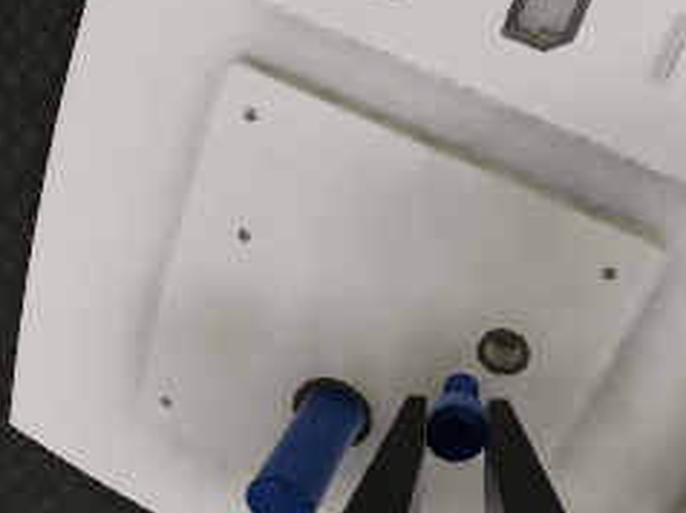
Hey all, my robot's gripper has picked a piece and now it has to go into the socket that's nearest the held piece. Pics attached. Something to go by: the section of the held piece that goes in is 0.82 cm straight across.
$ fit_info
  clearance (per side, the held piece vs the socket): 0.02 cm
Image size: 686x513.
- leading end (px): (461, 388)
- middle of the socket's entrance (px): (503, 352)
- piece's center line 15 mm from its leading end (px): (458, 411)
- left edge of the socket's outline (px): (485, 348)
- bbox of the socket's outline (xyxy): [484, 336, 521, 368]
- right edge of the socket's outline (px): (521, 357)
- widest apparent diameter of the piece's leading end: 36 px
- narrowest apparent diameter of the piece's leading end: 33 px
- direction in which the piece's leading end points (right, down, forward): [0.07, 0.02, 1.00]
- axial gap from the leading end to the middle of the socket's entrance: 8.9 mm
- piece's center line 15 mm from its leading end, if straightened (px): (450, 423)
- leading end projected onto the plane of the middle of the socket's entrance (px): (466, 370)
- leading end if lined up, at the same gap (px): (499, 371)
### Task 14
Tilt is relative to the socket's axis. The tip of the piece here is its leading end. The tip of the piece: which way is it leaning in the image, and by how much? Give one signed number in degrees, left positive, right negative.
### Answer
4°
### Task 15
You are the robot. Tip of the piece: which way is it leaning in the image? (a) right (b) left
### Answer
b
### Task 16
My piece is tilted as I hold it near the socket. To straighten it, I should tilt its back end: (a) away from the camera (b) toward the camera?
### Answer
a
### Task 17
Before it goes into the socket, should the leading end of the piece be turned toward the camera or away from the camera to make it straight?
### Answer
toward
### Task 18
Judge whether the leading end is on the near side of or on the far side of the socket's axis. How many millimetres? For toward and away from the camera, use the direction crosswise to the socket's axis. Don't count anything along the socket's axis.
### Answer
7.1 mm to the far side
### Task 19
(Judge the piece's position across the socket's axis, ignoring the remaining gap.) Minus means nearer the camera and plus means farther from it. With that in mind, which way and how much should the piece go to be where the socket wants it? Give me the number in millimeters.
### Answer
-7.1 mm
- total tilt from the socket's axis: 13 degrees
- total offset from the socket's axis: 10.4 mm
